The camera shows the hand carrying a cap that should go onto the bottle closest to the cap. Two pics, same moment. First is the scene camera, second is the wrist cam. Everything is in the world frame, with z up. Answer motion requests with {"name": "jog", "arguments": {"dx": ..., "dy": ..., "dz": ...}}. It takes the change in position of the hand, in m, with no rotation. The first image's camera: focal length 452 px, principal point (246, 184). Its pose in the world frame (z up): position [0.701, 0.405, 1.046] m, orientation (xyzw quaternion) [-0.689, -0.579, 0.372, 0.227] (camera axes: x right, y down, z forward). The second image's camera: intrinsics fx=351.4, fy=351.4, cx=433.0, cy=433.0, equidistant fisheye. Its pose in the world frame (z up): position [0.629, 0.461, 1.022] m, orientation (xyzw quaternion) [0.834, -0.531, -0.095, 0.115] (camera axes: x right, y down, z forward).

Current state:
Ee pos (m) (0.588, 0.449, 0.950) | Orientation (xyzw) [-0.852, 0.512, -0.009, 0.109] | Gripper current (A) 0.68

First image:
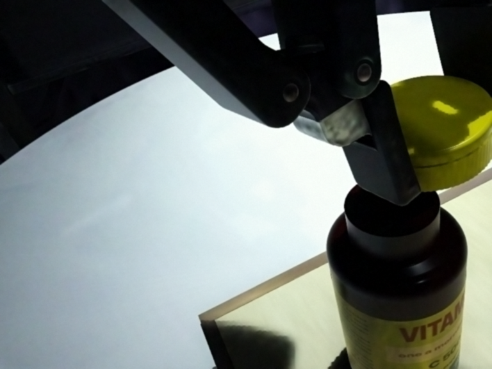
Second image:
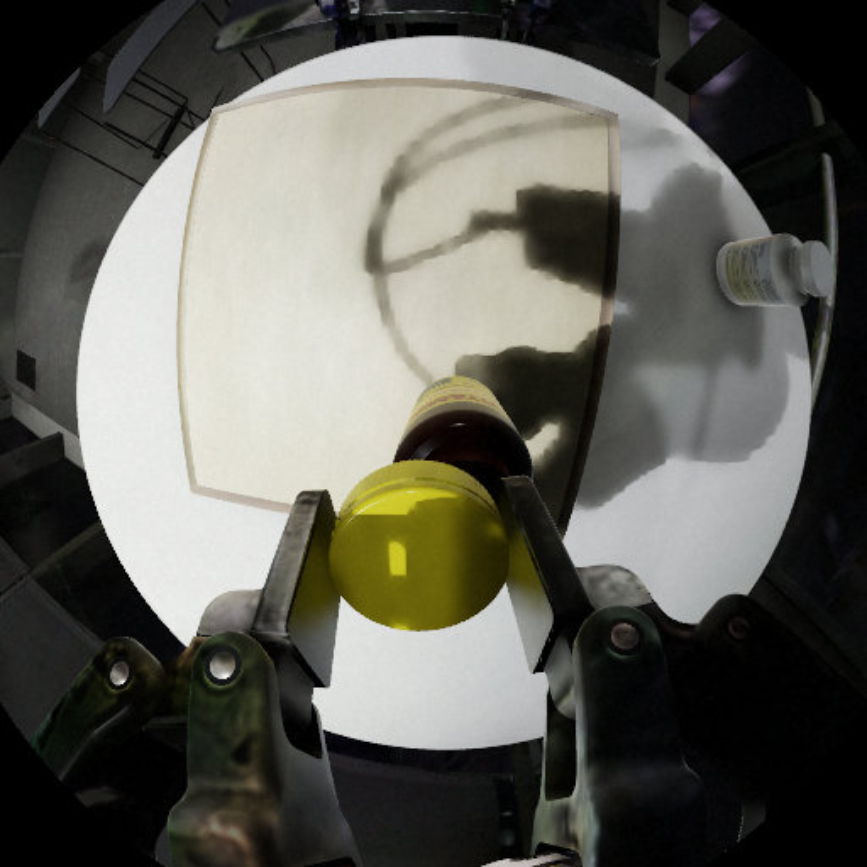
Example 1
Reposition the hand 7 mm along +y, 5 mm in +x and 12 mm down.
{"name": "jog", "arguments": {"dx": 0.005, "dy": 0.007, "dz": -0.012}}
